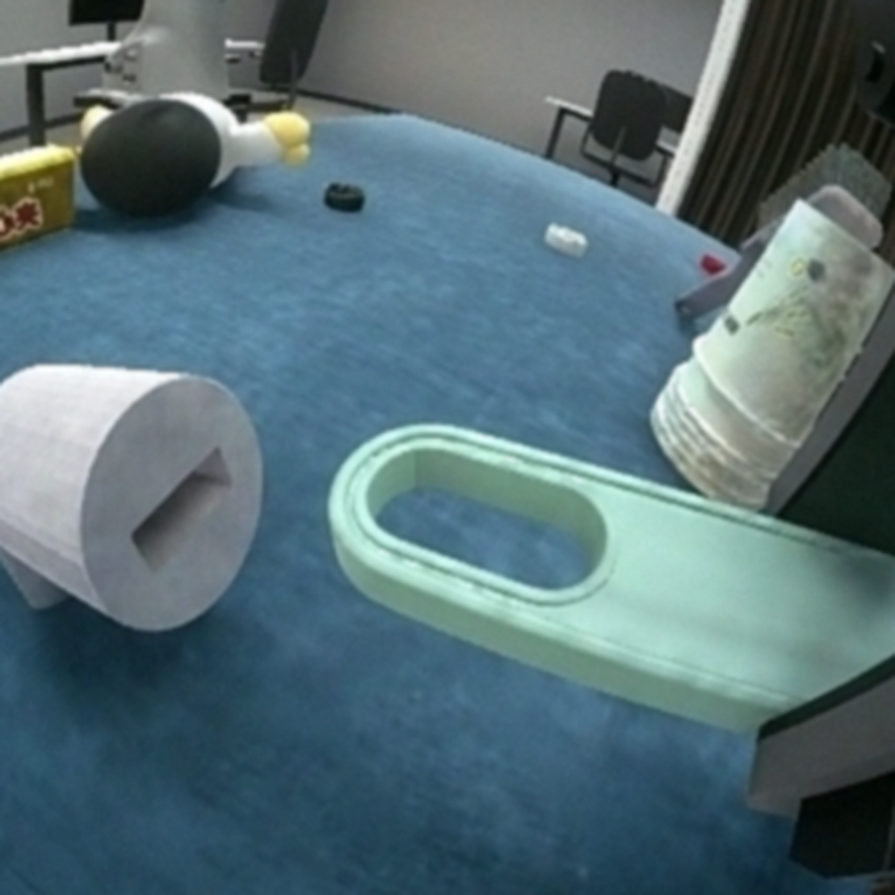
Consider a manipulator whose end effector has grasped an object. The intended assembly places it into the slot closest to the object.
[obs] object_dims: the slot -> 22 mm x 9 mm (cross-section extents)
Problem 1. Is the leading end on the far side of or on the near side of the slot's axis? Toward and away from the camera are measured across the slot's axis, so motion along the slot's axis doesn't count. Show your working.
Leading end at x=345, y=483, slot at x=186, y=508
Gap along the axis ≈ 30.3 mm
Pushed straight in, it lands at x=156, y=444
Its miss has a component of 44.8 px to the near side
Scale that way ≈ 4.62 px/mm
Offset = 44.8 / 4.62 = 9.7 mm
Answer: near side
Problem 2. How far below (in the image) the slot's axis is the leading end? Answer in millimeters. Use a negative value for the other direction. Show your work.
Leading end at x=345, y=483, slot at x=186, y=508
Gap along the axis ≈ 30.3 mm
Pushed straight in, it lands at x=156, y=444
Its miss has a component of 53.7 px toward the top of the picture
Scale that way ≈ 6.67 px/mm
Offset = 53.7 / 6.67 = 8.1 mm
Answer: -8.1
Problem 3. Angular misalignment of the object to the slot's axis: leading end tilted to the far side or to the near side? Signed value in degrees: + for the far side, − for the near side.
-2
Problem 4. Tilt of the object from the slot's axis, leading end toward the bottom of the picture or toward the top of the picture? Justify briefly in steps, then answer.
Leading end at x=345, y=483
50 mm back along its center line: x=782, y=631
If it were straight, that would be at x=807, y=556
The difference has a component of 77.0 px toward the bottom of the picture
At about 10.34 px/mm, that's 77.0 / 10.34 = 7.4 mm
Its tail end leans asin(7.4 / 50) = 9° that way, so its leading end points toward the top of the picture
Answer: up
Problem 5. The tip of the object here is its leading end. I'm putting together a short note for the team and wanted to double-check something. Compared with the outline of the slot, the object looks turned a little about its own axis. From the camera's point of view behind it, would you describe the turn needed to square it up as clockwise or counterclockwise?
Clockwise
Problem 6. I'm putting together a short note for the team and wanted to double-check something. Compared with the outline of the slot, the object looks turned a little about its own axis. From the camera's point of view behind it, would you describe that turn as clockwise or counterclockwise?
Counterclockwise
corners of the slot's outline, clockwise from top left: x=218, y=444, x=234, y=485, x=154, y=576, x=129, y=535
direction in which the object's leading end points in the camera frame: [-0.85, -0.27, 0.45]
